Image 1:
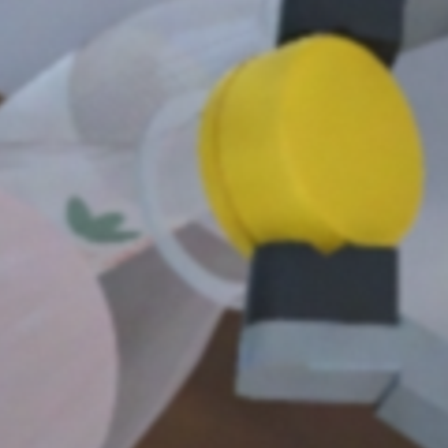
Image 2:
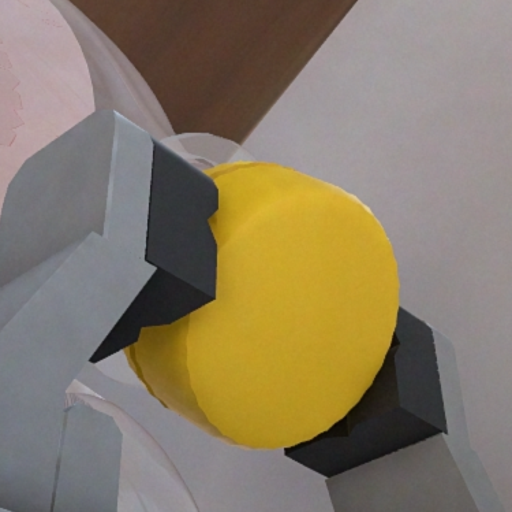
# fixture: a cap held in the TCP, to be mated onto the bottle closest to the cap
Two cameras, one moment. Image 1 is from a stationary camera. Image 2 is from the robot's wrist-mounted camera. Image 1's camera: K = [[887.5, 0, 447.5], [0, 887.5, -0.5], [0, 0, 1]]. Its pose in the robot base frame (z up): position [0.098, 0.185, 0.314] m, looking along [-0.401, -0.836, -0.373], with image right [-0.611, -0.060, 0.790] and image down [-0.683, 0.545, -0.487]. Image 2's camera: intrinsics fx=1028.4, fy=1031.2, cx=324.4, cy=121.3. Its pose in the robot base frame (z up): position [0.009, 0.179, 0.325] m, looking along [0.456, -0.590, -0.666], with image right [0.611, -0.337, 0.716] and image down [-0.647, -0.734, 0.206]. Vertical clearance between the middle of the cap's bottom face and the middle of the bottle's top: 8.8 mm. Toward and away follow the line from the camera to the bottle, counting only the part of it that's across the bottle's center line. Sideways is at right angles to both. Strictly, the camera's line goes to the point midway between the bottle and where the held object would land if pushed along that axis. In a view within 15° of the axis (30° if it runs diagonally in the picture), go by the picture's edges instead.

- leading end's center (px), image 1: (282, 165)
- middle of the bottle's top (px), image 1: (239, 190)
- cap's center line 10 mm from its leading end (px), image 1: (336, 146)
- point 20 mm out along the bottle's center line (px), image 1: (342, 131)
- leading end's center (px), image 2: (232, 286)
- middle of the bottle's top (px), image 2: (187, 264)
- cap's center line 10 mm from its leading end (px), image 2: (280, 310)
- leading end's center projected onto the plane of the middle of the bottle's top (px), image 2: (186, 264)
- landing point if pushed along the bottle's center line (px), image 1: (239, 191)
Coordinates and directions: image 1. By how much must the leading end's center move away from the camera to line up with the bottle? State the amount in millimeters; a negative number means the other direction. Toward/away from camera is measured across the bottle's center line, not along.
0.0
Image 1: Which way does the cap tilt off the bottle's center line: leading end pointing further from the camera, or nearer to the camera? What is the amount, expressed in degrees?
further, 5°
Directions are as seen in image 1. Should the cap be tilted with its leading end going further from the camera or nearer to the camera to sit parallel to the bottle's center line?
nearer
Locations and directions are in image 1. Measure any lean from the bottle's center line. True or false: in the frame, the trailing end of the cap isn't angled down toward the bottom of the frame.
False
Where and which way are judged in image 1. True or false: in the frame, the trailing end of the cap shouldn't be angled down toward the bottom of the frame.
True
